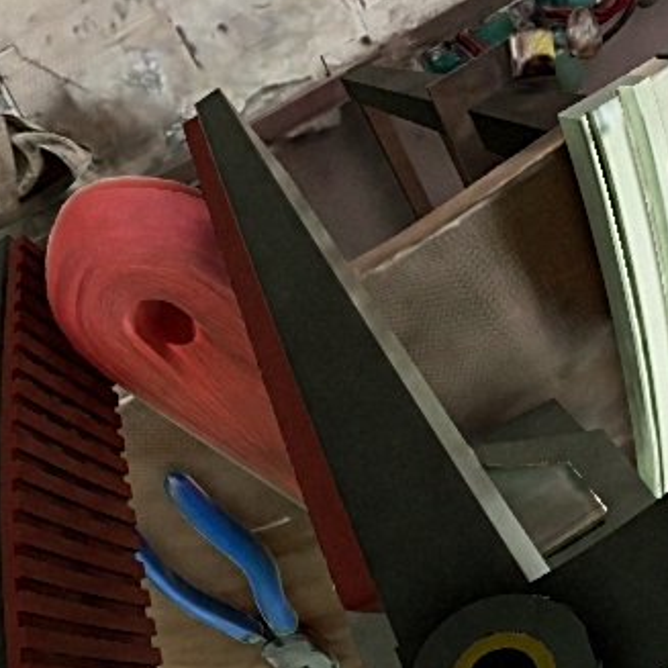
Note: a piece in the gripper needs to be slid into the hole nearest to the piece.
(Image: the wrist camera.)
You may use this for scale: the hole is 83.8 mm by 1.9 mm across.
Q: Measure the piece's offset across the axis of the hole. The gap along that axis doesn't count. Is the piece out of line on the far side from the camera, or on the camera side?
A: On the camera side, 1 mm.
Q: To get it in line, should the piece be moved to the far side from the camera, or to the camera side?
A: To the far side from the camera, 1 mm.
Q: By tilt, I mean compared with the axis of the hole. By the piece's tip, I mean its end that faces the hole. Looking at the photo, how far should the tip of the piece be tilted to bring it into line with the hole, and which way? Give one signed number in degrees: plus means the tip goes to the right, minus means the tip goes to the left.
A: -7°
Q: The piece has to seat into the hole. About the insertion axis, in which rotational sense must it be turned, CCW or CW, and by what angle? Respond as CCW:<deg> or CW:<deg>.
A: CCW:2
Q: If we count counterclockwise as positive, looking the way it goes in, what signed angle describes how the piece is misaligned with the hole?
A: -2°
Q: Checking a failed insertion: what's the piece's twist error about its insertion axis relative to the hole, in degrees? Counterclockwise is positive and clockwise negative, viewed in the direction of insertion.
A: -2°
